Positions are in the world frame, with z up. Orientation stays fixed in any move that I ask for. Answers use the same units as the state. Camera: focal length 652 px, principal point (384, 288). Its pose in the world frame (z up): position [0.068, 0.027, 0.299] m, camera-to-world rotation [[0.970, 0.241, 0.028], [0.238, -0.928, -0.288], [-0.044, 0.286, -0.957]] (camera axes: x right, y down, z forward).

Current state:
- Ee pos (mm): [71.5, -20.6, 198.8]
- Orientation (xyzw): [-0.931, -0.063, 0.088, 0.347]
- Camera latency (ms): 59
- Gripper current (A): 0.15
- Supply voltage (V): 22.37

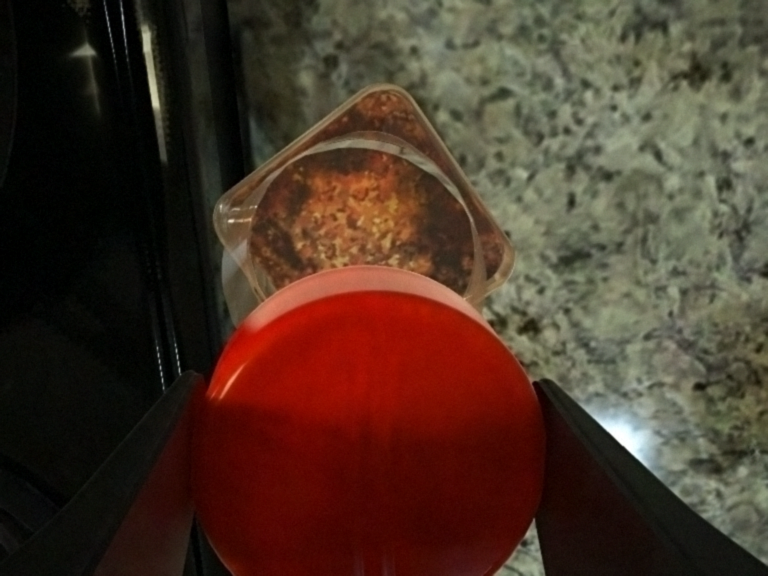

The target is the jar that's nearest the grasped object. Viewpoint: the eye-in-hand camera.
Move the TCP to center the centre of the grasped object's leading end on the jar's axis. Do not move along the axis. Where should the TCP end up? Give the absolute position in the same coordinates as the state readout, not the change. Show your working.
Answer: Now at [71.5, -20.6, 198.8]
Move by [-8.1, 21.2, 0.0]
x: 71.5 - 8.1 = 63.4
y: -20.6 + 21.2 = 0.6
z: 198.8 + 0.0 = 198.8
So: [63.4, 0.6, 198.8]

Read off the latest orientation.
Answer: [-0.931, -0.063, 0.088, 0.347]
